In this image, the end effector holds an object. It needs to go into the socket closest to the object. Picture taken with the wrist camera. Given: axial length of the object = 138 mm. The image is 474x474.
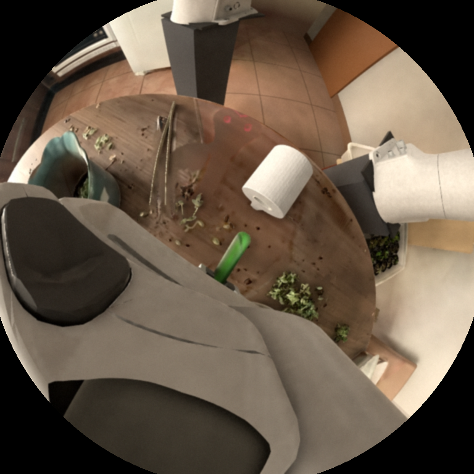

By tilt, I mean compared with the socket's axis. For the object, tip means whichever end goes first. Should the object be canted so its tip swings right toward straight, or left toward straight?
Right

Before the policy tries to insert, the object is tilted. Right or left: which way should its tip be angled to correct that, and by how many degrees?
Right, 3.0 degrees

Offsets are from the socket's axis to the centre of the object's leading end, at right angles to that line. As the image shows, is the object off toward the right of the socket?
Yes

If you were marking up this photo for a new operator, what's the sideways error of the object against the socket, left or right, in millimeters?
Right, 5 mm

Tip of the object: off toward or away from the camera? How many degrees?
Away, 8.6°
